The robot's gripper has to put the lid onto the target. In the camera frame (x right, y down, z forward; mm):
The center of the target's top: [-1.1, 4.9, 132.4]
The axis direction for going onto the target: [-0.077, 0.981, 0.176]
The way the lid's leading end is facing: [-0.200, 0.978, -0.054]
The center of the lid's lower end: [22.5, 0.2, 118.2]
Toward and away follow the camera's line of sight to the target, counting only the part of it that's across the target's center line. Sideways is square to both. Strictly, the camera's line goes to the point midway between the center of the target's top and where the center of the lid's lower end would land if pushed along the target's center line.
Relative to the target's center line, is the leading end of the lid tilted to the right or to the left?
left
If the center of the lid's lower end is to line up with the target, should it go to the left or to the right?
left
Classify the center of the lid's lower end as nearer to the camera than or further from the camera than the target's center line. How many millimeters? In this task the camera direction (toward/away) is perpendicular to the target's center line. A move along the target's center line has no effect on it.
nearer, 10.8 mm
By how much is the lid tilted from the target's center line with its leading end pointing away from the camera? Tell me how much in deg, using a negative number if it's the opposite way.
-14
